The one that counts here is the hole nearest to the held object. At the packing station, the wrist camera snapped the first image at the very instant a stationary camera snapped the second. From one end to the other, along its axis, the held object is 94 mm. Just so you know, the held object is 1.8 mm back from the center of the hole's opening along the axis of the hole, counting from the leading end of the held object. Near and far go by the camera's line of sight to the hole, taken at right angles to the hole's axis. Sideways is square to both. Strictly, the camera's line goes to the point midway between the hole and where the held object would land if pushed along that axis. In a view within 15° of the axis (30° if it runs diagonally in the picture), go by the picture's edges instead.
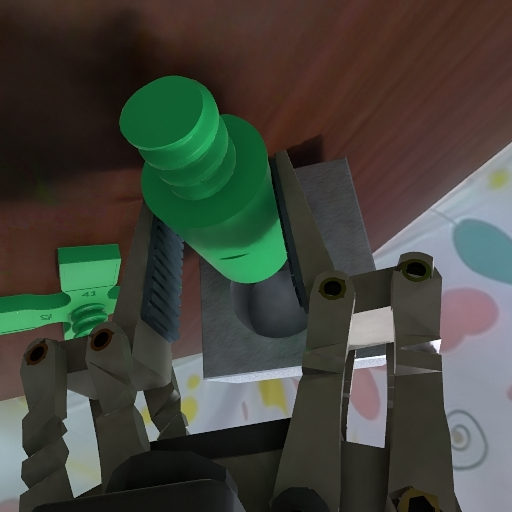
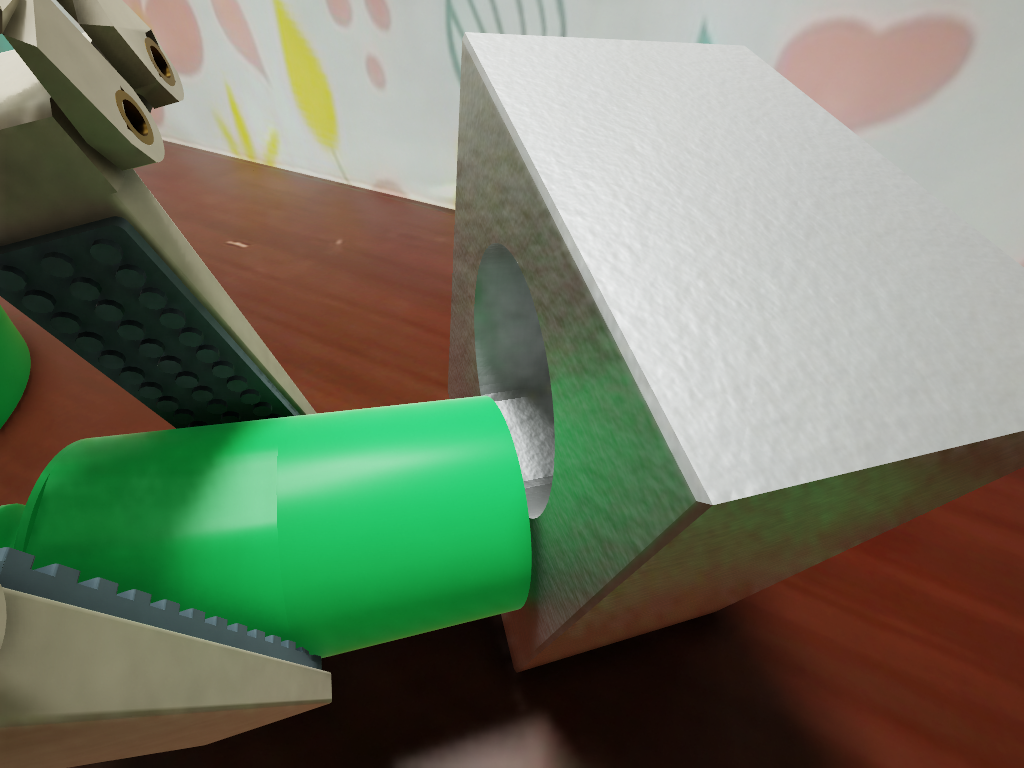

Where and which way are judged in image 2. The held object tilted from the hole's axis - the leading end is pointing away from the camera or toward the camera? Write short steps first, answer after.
If it were straight, the held object would be seen about 79° from end-on
It's seen about 76° from end-on
Its tail end leans 79 - 76 = 3° toward the camera, so its leading end points away from the camera
=> Away
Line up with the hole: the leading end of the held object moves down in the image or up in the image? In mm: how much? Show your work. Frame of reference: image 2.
Leading end at (495, 498), hole at (505, 382)
Gap along the axis ≈ 1.8 mm
Pushed straight in, it lands at (504, 496)
Its miss has a component of 111.5 px down in the image
Scale that way ≈ 5.31 px/mm
Offset = 111.5 / 5.31 = 21.0 mm
=> Up, 21.0 mm
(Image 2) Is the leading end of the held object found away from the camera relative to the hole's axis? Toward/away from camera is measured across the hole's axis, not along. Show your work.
Image 2: leading end at (495, 498), hole at (505, 382)
Image 1: leading end at (249, 242), hole at (277, 287)
Let g be the gap along the axis, d the offset away from image 2's camera, and s the offset downward in image 2
s ≈ 21.0 mm
In image 2 it looks 5.3 mm out along the axis: 0.97 g + 0.24 d - 0.03 s = 5.3
In image 1 it looks -0.8 mm across the axis (right is positive): 0.75 d - 0.66 s = -0.8
Solving: g = 1.8 mm, d = 17.4 mm
=> Yes
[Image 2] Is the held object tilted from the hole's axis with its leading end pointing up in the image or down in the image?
Down
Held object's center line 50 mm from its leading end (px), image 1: (218, 193)
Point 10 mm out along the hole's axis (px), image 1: (273, 280)
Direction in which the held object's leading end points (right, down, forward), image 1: [0.21, 0.32, 0.92]
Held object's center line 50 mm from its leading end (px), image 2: (217, 546)
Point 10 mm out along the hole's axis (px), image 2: (448, 390)
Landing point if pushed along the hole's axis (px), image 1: (250, 244)
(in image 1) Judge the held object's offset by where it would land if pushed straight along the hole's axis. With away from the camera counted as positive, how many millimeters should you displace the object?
-27.2 mm
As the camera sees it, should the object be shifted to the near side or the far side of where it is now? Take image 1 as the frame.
the near side
